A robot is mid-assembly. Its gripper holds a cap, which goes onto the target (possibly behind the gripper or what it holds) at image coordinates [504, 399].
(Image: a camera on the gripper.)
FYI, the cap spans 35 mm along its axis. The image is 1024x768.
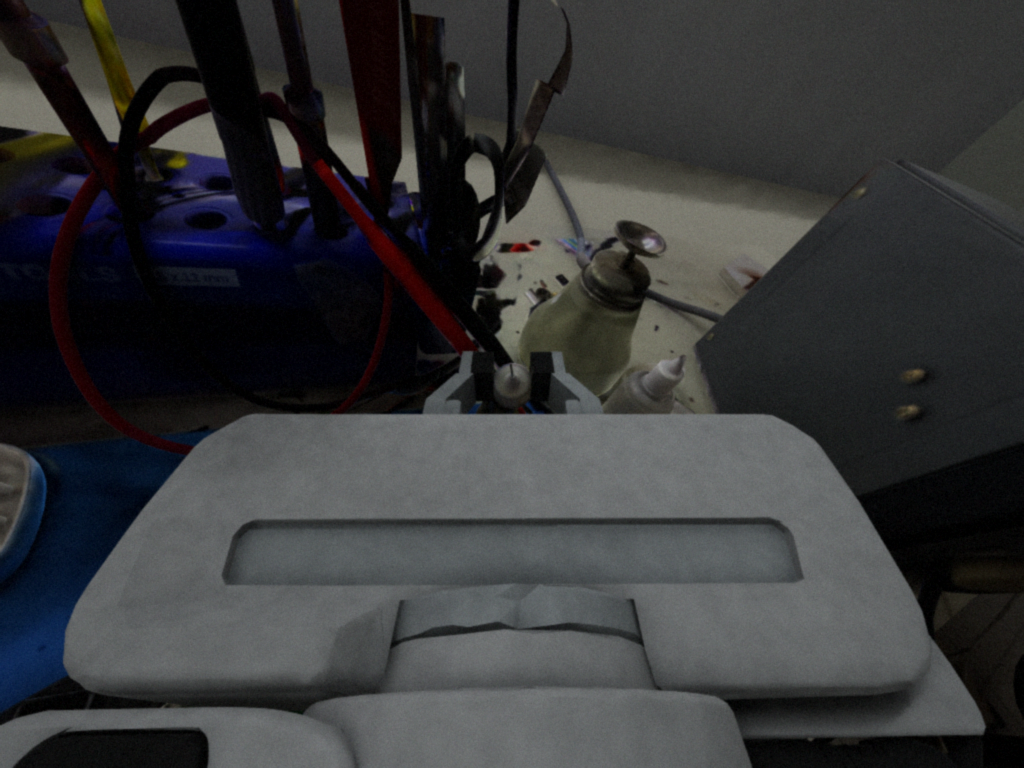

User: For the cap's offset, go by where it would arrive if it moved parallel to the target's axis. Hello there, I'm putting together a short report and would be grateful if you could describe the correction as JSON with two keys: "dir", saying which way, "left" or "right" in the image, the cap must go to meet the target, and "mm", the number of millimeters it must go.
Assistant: {"dir": "left", "mm": 1.1}
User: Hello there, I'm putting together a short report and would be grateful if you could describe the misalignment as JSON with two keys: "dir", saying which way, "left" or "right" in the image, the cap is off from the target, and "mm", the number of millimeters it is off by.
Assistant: {"dir": "right", "mm": 1.1}
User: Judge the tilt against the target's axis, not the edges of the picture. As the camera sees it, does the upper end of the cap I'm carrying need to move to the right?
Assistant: Yes
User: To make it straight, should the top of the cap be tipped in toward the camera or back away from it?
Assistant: It should be tipped 24 degrees back away from the camera.
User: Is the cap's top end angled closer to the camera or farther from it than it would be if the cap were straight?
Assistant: It's angled closer to the camera.
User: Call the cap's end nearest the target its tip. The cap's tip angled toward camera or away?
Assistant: away
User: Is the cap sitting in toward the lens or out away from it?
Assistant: out
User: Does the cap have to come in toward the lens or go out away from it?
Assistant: in
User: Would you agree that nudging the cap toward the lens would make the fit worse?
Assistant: No
